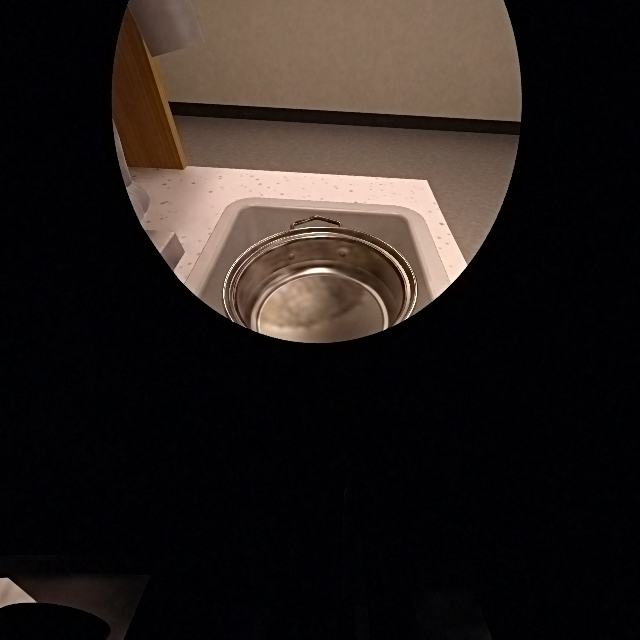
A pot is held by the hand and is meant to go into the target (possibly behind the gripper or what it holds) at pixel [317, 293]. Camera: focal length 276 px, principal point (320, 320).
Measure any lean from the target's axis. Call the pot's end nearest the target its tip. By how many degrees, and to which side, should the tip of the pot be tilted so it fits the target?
3° to the left
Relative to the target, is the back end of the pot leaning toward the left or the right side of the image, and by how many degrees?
Toward the left side, 3 degrees
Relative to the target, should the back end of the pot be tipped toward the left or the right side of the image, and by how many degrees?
Toward the right side, 3 degrees
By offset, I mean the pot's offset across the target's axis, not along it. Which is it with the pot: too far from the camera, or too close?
Too close to the camera, 23.6 mm.
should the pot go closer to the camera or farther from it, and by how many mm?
farther from the camera, 23.6 mm
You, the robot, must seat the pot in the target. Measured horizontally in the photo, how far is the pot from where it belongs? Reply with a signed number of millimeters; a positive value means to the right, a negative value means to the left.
+2.5 mm
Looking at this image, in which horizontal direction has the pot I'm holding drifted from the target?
To the right.
